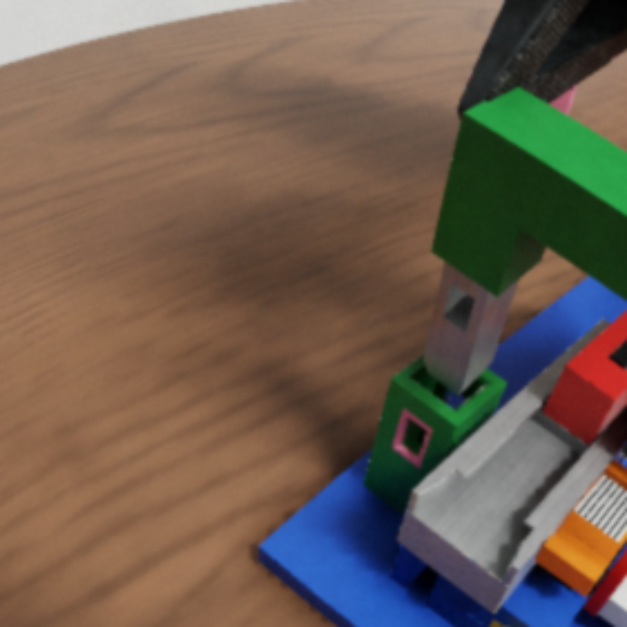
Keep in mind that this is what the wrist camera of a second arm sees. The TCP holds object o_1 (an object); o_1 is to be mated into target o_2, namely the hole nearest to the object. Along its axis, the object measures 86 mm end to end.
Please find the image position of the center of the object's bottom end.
(454, 373)

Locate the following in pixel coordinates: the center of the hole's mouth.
(450, 379)

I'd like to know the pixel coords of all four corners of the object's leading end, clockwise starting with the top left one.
(425, 373), (451, 350), (483, 373), (458, 397)

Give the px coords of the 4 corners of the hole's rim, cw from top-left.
(411, 377), (445, 351), (488, 382), (456, 410)

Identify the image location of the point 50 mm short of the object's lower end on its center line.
(490, 244)

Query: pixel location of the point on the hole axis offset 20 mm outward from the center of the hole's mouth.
(469, 328)

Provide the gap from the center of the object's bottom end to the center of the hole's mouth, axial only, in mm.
5.6 mm

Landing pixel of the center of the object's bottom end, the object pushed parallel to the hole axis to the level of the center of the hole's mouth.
(449, 387)

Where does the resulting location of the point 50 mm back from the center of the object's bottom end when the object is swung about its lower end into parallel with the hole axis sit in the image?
(509, 230)

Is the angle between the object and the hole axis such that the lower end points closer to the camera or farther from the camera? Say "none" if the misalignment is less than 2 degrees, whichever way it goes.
Farther

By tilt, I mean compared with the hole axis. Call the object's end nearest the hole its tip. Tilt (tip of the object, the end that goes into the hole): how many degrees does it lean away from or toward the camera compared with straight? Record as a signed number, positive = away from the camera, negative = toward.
9°

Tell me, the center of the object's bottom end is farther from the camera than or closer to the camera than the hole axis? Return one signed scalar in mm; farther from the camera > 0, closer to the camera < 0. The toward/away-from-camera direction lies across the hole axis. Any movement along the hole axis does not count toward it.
-3.1

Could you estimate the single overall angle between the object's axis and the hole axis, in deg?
10 degrees
